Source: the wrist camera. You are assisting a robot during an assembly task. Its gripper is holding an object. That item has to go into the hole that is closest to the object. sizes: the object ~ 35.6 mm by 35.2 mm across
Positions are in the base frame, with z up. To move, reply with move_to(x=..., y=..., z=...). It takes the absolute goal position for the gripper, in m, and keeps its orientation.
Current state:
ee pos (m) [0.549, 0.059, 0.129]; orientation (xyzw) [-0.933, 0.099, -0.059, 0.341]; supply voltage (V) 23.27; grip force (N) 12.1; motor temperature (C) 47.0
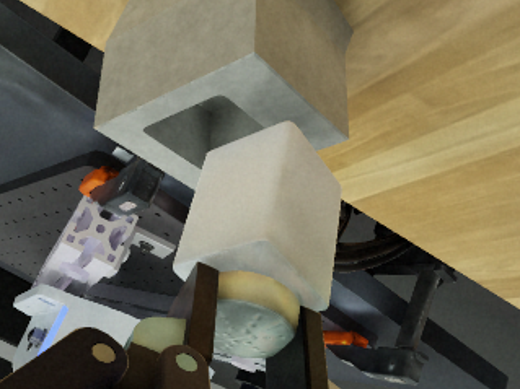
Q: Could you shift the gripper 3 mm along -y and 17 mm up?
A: move_to(x=0.549, y=0.056, z=0.146)

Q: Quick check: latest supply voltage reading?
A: 23.27 V
